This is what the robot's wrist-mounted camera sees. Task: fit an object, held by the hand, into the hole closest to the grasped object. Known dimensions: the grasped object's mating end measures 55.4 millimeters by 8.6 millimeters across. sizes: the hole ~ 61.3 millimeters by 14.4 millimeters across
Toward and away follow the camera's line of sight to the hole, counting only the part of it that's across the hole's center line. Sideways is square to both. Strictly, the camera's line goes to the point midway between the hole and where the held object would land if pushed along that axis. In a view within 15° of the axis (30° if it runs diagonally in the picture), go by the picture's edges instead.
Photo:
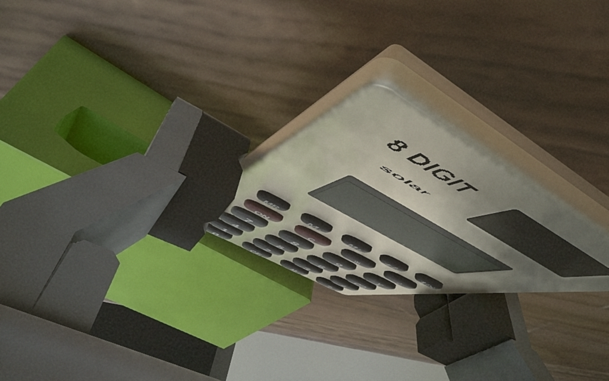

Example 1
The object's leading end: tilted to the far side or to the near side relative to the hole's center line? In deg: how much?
20° to the far side
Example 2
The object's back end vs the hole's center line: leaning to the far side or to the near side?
near side
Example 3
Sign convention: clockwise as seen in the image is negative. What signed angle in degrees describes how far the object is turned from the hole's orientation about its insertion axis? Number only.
2
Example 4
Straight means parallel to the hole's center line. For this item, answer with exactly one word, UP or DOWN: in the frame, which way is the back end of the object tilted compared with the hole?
DOWN
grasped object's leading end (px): (267, 248)
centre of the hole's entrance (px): (167, 176)
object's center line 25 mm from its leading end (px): (311, 239)
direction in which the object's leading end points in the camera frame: [-0.48, 0.19, 0.85]
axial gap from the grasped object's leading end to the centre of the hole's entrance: 9 mm
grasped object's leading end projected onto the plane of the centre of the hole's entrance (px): (250, 260)
